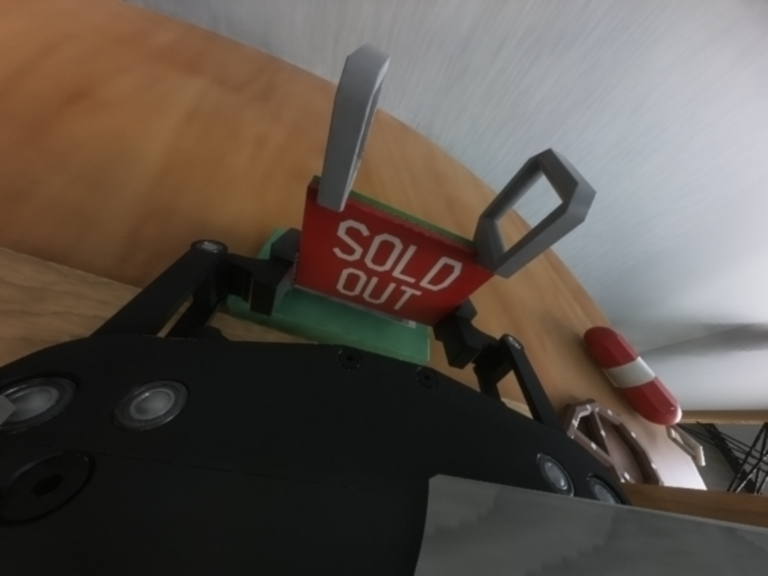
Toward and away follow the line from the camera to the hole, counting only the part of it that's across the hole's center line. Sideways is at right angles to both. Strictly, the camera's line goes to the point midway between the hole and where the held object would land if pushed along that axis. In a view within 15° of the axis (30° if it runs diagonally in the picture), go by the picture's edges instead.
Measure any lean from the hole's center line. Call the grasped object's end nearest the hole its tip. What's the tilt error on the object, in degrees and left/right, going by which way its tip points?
2° right
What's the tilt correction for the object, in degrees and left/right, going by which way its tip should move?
2° left
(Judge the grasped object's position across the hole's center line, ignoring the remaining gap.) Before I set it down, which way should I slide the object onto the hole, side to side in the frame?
Left
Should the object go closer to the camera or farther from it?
Farther
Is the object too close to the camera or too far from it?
Too close
